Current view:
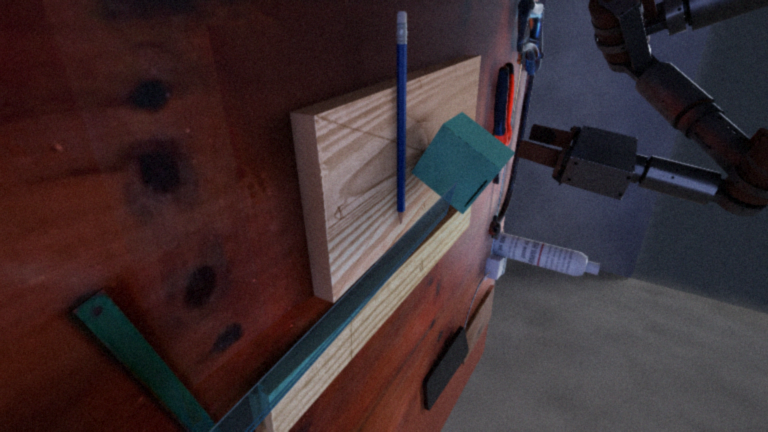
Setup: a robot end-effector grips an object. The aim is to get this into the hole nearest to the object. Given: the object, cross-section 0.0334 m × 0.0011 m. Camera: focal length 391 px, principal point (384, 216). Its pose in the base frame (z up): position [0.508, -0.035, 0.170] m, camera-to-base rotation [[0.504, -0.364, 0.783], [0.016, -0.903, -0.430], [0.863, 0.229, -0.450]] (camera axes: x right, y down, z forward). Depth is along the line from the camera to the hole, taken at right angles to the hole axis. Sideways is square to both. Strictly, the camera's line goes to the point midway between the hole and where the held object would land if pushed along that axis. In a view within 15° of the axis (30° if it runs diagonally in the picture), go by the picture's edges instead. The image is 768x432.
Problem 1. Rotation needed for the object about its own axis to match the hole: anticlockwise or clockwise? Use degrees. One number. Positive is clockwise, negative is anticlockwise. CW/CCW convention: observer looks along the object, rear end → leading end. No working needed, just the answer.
17

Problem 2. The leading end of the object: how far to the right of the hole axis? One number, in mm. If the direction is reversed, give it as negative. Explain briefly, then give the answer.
Leading end at (451, 198), hole at (475, 193)
Gap along the axis ≈ 17.9 mm
Pushed straight in, it lands at (458, 190)
Its miss has a component of 14.4 px to the left
Scale that way ≈ 1.16 px/mm
Offset = 14.4 / 1.16 = 12.4 mm
Final answer: -12.4

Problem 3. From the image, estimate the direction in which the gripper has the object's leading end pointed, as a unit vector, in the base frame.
[1.00, 0.08, 0.00]

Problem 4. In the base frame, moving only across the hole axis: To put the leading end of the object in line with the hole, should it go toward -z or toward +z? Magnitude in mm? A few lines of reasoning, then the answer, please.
Move to the right ≈ 12.4 mm, along [0.04, -0.54, 0.84]
Move away from the viewer ≈ -8.1 mm, along [0.06, -0.84, -0.55]
z: 12.4 × 0.84 + -8.1 × -0.55 = 14.9 mm
Final answer: 14.9 mm +z

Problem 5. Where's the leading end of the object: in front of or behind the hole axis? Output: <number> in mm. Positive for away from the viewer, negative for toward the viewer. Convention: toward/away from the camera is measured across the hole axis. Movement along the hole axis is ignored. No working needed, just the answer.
8.1

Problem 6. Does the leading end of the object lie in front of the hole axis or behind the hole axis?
behind

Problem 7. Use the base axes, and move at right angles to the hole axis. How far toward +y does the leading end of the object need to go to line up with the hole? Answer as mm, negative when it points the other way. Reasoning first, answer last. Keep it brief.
Move to the right ≈ 12.4 mm, along [0.04, -0.54, 0.84]
Move away from the viewer ≈ -8.1 mm, along [0.06, -0.84, -0.55]
y: 12.4 × -0.54 + -8.1 × -0.84 = 0.1 mm
Final answer: 0.1

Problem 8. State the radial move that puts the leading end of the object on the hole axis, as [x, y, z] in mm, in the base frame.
[0.0, 0.0, 14.9]

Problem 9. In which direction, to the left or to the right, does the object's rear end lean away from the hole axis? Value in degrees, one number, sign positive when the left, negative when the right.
0
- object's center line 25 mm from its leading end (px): (439, 210)
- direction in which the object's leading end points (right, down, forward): [0.50, -0.43, 0.75]
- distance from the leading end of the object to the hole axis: 14.9 mm
